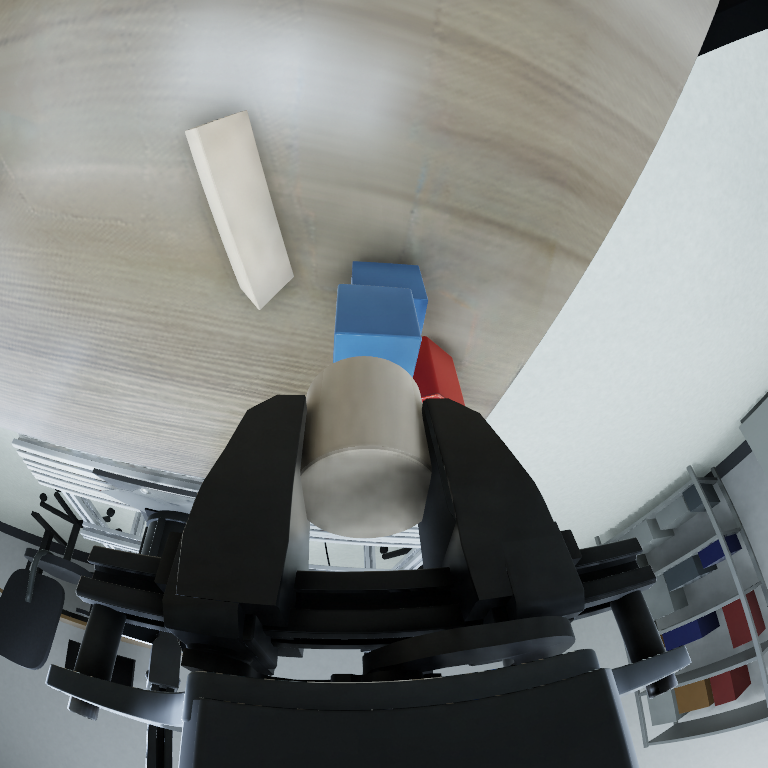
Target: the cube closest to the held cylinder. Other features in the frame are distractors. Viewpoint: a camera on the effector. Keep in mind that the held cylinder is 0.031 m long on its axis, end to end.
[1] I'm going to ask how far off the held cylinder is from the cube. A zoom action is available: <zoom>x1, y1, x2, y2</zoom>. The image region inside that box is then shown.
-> <zoom>190, 200, 570, 580</zoom>
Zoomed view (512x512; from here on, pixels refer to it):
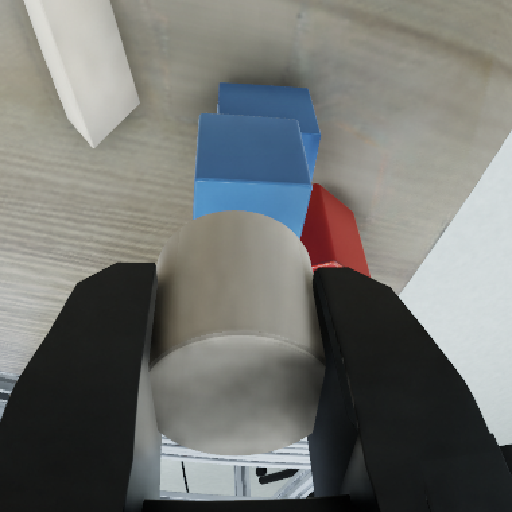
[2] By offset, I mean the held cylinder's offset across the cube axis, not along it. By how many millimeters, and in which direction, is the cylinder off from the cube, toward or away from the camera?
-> 13 mm toward the camera
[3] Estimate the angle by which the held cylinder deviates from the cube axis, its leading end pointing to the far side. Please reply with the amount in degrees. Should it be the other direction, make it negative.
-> 11
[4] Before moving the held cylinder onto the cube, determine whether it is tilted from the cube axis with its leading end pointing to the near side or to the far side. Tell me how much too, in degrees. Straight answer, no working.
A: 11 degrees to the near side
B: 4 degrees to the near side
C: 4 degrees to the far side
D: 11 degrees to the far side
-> D
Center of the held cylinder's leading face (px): (233, 275)
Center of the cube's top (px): (248, 228)
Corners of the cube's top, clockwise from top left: (193, 178), (314, 185), (293, 270), (190, 266)
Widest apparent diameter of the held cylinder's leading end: 154 px
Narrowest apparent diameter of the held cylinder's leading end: 122 px
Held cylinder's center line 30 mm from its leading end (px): (238, 401)
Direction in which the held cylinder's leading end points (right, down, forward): [-0.06, -0.57, 0.82]
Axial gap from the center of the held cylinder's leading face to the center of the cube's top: 27 mm
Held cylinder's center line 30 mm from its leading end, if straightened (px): (238, 420)
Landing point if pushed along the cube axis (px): (231, 185)
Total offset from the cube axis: 14 mm
